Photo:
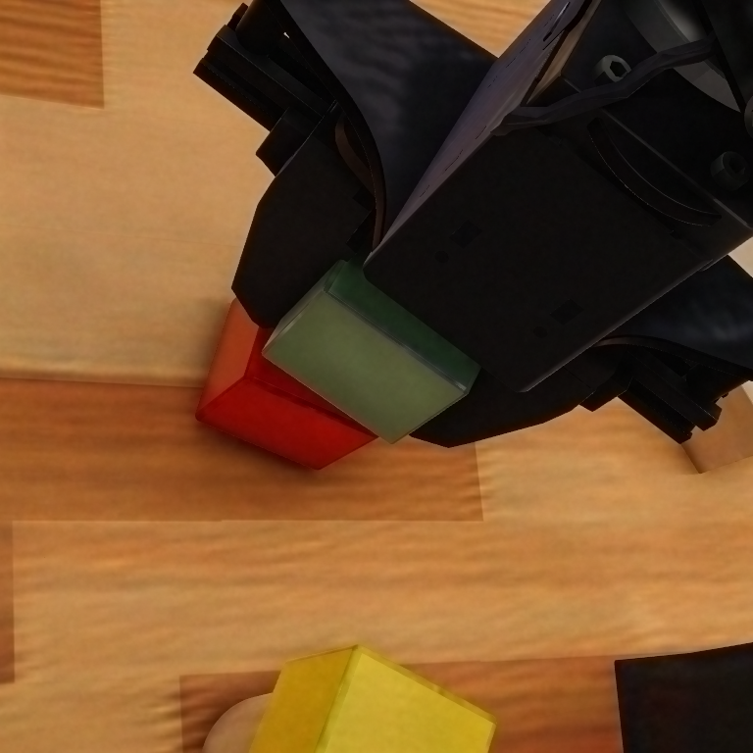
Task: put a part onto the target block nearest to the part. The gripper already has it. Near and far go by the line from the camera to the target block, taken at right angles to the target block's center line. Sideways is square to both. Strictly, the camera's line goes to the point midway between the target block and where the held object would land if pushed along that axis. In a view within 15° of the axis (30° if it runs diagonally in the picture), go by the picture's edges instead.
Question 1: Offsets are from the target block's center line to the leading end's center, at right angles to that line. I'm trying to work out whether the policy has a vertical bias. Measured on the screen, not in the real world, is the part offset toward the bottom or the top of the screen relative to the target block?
Bottom
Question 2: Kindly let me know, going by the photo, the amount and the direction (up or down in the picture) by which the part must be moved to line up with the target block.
Up, 2.5 mm
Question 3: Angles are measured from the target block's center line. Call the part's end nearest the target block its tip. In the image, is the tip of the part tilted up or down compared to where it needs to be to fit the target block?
down
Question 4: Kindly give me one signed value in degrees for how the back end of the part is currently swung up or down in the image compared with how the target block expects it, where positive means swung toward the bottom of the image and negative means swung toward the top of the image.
-4°
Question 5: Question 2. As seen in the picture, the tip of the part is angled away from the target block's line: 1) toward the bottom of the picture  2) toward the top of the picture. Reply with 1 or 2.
1
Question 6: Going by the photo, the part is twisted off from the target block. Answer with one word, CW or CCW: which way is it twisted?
CW
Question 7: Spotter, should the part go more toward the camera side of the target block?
No
